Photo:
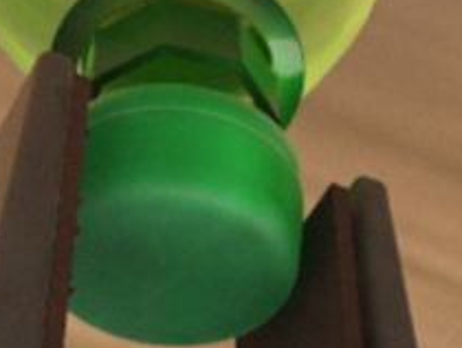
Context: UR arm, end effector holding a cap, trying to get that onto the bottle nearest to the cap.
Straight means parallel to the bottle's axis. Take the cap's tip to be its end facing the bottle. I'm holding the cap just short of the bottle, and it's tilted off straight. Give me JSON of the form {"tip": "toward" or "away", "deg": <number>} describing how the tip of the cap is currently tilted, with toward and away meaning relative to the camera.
{"tip": "toward", "deg": 14.1}
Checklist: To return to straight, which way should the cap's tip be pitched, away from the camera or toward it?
The tip should be pitched 14.1° away from the camera.
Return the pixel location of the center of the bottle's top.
(176, 134)
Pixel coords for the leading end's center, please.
(175, 172)
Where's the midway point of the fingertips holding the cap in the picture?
(169, 202)
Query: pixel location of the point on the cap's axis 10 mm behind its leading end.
(168, 237)
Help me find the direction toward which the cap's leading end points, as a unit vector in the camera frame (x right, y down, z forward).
[0.07, -0.72, 0.69]
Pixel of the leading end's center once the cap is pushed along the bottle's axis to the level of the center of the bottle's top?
(175, 147)
